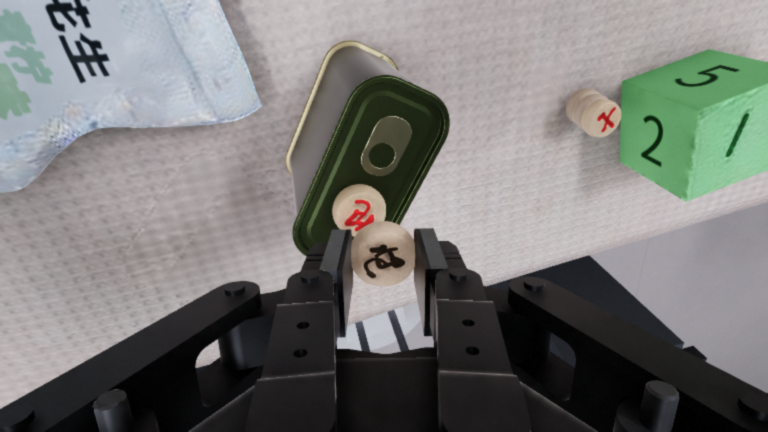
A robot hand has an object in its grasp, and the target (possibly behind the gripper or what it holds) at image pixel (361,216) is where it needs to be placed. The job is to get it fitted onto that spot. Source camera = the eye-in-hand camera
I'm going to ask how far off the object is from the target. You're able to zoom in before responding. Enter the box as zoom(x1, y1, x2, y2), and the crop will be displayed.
zoom(270, 140, 470, 340)
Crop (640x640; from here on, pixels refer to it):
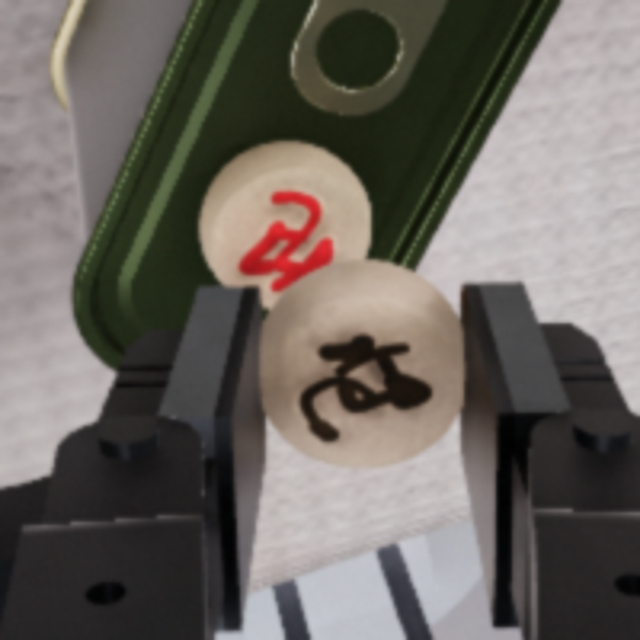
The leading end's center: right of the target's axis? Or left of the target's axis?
Right
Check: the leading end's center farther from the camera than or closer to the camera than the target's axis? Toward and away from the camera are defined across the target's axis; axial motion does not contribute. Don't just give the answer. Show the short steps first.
Leading end at (361,341), target at (292,243)
Gap along the axis ≈ 35.4 mm
Pushed straight on, it lands at (304,200)
Its miss has a component of 36.7 px closer to the camera
Scale that way ≈ 6.09 px/mm
Offset = 36.7 / 6.09 = 6.0 mm
Answer: Closer
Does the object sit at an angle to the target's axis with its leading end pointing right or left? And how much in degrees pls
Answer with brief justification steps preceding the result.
Leading end at (361,341)
10 mm back along its center line: (362,390)
If it were straight, that would be at (381,390)
The difference has a component of 17.3 px left
At about 8.94 px/mm, that's 17.3 / 8.94 = 1.9 mm
Its tail end leans asin(1.9 / 10) = 11° that way, so its leading end points right
Answer: Right, 11°
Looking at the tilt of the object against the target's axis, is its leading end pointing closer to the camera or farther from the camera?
Farther
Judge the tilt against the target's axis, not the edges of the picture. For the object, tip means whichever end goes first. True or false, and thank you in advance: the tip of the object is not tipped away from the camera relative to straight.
False
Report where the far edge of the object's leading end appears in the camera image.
(389,418)
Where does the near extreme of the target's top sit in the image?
(265,176)
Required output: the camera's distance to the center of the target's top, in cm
19.8 cm
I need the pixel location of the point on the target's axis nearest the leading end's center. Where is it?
(346,390)
